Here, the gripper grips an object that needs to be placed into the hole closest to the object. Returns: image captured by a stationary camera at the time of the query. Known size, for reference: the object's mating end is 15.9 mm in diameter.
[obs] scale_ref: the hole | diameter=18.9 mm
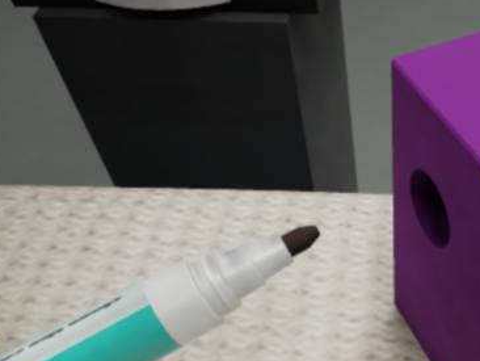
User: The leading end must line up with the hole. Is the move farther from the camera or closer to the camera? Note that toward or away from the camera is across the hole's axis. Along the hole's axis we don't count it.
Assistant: farther

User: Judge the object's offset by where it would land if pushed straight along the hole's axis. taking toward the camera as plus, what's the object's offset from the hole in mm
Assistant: +3 mm

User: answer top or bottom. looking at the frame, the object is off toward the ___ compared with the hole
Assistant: top

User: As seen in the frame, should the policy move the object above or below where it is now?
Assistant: Below

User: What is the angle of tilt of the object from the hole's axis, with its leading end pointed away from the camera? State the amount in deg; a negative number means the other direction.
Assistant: -8

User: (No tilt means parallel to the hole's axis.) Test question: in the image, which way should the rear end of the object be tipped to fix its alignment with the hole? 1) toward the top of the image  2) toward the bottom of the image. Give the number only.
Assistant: 1

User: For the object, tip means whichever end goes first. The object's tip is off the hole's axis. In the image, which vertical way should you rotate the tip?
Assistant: Down

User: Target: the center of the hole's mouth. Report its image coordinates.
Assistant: [429, 209]

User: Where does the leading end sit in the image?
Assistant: [318, 229]

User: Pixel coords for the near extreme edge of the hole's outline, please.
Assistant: [444, 204]

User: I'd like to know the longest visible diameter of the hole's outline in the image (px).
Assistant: 84

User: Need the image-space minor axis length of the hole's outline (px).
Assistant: 30

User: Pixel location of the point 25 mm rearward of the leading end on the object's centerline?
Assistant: [213, 286]

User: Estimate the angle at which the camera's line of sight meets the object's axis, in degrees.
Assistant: 87

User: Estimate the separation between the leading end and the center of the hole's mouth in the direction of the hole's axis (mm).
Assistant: 26
